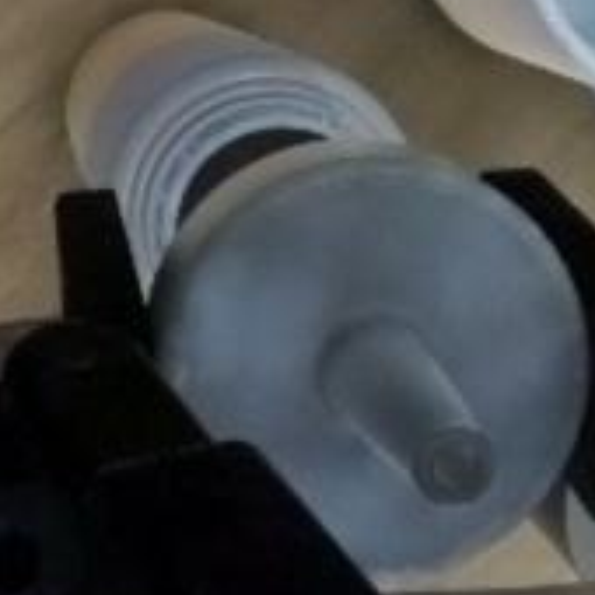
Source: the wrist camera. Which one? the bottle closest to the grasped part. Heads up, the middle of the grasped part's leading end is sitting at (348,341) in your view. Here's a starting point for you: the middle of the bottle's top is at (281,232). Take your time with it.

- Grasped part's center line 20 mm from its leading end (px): (405,407)
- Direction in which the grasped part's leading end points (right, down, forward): [-0.03, -0.06, 1.00]
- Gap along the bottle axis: 0.0657 m
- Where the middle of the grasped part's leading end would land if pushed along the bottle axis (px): (239,214)
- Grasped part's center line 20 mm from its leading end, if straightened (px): (404,407)

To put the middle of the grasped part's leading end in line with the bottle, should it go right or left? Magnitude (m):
0.0061 m right

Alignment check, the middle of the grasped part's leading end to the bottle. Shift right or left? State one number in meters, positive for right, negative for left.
+0.0061

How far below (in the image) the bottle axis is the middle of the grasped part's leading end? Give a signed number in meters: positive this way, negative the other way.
-0.0027

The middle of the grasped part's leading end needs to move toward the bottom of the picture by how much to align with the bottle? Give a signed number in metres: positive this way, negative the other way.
+0.0027

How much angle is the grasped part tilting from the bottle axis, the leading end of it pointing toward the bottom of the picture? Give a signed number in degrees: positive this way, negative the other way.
0
